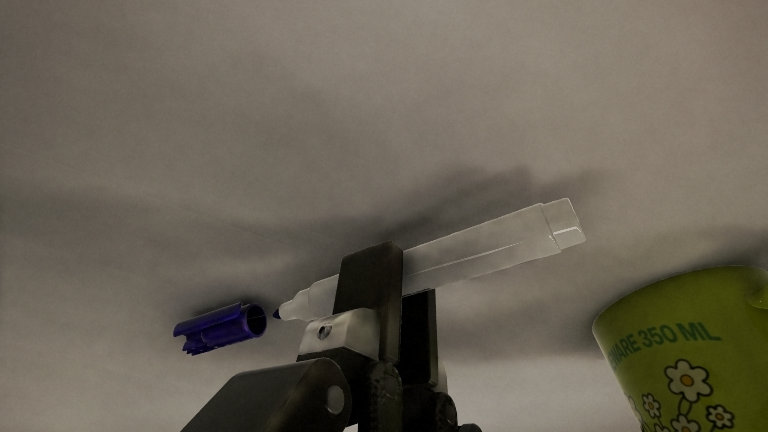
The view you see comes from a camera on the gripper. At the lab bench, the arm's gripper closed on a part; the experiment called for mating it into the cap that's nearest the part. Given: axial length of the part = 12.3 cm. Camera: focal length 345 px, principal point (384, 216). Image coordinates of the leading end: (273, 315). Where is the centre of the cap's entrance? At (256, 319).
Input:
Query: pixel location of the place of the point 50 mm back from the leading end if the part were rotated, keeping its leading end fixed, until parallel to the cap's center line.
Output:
(379, 286)

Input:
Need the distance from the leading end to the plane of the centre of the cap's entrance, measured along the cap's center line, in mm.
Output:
12.5 mm

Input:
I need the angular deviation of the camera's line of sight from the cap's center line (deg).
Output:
52°

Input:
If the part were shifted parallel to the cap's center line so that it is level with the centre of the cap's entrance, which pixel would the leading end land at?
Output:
(250, 322)

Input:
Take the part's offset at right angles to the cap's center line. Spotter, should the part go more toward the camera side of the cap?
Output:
No

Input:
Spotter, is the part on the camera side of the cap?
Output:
Yes

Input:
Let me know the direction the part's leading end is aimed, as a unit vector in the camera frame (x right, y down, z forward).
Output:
[-0.81, 0.35, 0.47]

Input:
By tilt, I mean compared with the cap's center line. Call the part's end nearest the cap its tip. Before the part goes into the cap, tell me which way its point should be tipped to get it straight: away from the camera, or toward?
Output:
Toward

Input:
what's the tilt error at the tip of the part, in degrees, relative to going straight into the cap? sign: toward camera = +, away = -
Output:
-14°

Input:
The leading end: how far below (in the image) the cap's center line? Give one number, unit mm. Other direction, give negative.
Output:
0.2

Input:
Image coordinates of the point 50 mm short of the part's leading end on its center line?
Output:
(364, 286)
